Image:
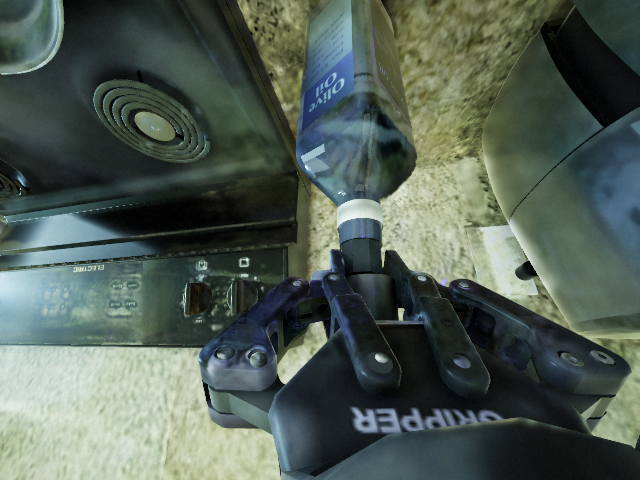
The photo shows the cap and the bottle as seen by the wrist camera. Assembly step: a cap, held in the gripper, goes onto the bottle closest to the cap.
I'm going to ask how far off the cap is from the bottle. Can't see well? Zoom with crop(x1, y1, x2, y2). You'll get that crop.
crop(310, 240, 410, 340)
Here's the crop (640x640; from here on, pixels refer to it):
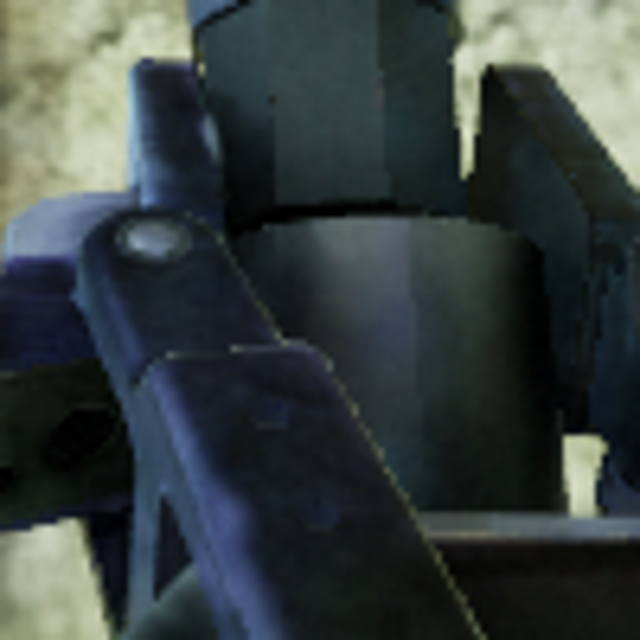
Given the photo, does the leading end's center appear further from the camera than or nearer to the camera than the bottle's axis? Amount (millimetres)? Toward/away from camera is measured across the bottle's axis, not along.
Unclear from this view: somewhere between 11 mm nearer and 1 mm nearer. I'd look again from closer, or from another side.
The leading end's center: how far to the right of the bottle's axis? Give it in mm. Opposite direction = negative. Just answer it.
+3
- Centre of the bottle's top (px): [335, 239]
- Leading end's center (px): [369, 263]
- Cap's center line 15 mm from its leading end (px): [379, 423]
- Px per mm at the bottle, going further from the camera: 2.9
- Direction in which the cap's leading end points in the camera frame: [0.02, -0.91, 0.42]
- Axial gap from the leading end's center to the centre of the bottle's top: 4 mm
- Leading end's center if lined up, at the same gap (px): [337, 273]
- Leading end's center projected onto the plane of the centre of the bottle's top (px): [367, 228]
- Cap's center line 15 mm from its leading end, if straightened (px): [380, 423]
